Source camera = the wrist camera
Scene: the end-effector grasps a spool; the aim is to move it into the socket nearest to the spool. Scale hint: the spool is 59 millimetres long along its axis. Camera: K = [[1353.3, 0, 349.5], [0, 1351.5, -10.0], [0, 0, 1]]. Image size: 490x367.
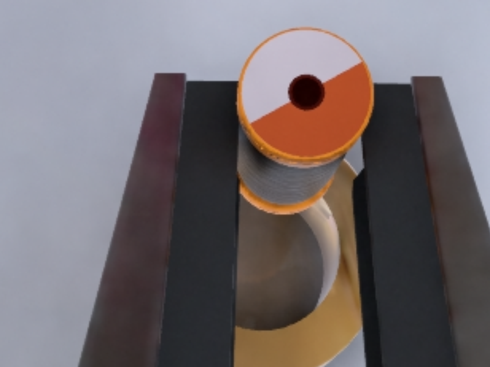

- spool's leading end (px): (283, 162)
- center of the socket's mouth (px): (260, 246)
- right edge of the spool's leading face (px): (334, 164)
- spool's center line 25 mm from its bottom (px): (291, 137)
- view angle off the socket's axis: 12°
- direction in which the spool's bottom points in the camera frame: [-0.10, 0.28, 0.96]
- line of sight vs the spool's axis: 9°
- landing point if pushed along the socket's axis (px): (276, 176)
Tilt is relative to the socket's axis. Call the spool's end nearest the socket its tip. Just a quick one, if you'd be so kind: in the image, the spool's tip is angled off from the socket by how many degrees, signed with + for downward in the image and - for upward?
-6°
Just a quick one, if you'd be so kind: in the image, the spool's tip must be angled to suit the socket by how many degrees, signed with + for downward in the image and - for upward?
+6°
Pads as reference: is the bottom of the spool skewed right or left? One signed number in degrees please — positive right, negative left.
-2
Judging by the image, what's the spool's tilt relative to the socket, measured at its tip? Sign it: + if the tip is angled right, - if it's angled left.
3°
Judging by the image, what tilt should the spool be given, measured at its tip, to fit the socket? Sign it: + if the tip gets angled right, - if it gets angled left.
-3°
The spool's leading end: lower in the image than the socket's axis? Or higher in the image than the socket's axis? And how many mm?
12.4 mm higher
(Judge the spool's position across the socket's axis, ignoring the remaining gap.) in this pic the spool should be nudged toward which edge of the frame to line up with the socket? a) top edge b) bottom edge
b
